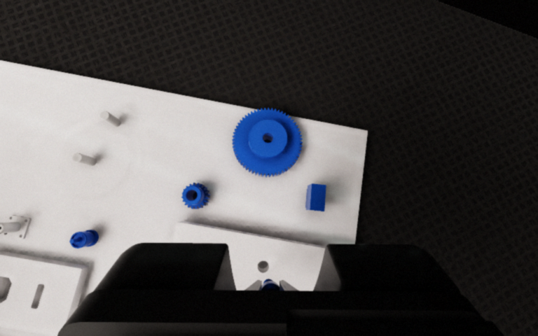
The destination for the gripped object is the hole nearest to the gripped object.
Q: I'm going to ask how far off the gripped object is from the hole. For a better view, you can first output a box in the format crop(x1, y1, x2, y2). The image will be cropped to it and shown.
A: crop(210, 236, 310, 336)
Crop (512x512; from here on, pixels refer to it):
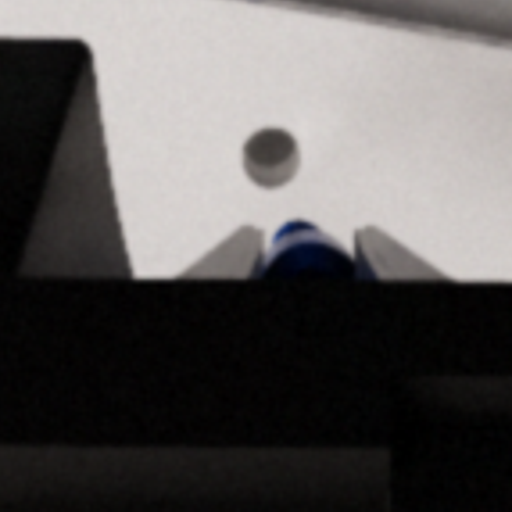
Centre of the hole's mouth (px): (271, 157)
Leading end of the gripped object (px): (298, 251)
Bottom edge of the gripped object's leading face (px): (298, 283)
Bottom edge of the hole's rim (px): (271, 188)
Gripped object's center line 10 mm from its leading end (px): (302, 267)
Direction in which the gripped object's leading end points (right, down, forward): [-0.05, 0.26, 0.97]
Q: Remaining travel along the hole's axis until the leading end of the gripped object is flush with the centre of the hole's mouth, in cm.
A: Hard to tell from nearly end-on: probably 1.40 to 3.60 cm. A look from the side would settle it.
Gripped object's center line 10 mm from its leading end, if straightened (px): (302, 274)
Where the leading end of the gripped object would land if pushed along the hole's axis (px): (289, 198)
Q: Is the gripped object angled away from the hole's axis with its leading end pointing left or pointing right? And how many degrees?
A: 0.2° right
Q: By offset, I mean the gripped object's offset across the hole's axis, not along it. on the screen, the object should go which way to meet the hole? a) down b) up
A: b
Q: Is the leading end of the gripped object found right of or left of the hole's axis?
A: Right
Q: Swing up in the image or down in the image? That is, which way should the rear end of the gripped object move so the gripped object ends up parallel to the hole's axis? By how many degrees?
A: 5.3° down
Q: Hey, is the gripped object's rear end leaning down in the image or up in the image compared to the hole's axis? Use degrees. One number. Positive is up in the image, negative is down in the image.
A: +5.3
